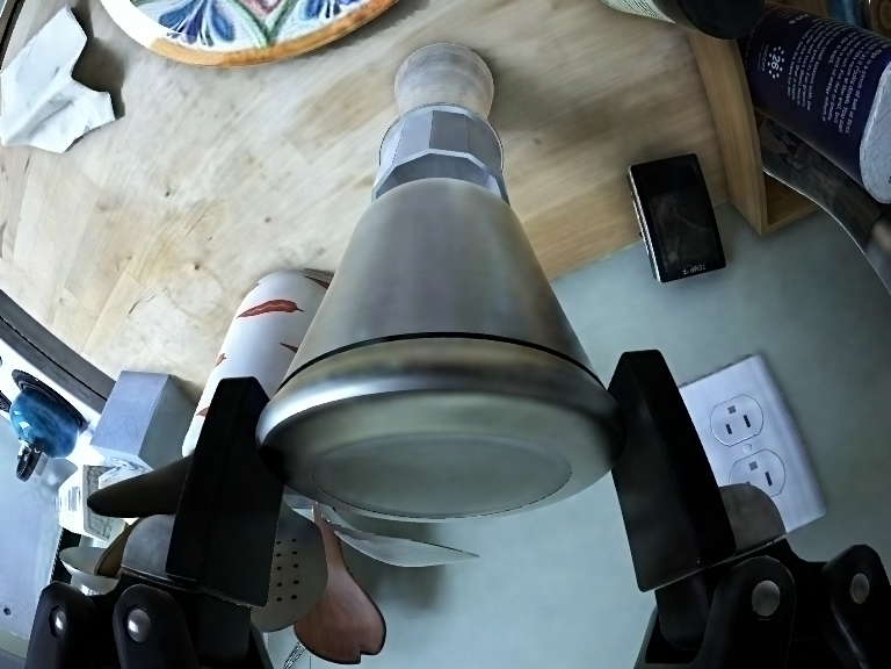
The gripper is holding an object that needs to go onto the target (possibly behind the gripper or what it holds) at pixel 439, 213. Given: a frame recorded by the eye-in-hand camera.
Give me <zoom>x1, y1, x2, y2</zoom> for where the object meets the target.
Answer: <zoom>230, 60, 710, 540</zoom>
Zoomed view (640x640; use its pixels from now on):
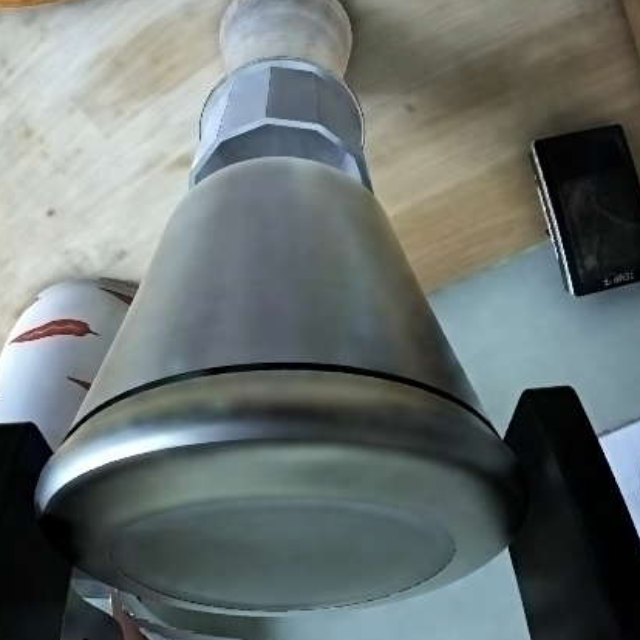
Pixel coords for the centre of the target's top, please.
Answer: (280,204)
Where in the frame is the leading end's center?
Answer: (278,260)
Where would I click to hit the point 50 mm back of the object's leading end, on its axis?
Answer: (281,483)
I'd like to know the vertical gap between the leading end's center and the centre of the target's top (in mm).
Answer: 16.2 mm
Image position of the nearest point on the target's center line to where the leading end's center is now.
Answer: (279,246)
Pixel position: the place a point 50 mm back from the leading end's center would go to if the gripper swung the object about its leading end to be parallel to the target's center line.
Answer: (273,479)
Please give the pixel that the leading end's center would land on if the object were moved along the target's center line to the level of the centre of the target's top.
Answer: (280,218)
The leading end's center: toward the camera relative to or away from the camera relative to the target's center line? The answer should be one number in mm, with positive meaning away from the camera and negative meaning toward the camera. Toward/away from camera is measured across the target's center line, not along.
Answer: 3.6
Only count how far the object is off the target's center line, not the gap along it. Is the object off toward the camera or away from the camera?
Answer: away from the camera
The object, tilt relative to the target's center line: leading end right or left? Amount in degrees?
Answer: Left, 1°
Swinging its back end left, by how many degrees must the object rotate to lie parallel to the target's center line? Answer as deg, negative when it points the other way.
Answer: 1
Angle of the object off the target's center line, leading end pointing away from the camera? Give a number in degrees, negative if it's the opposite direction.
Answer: -1
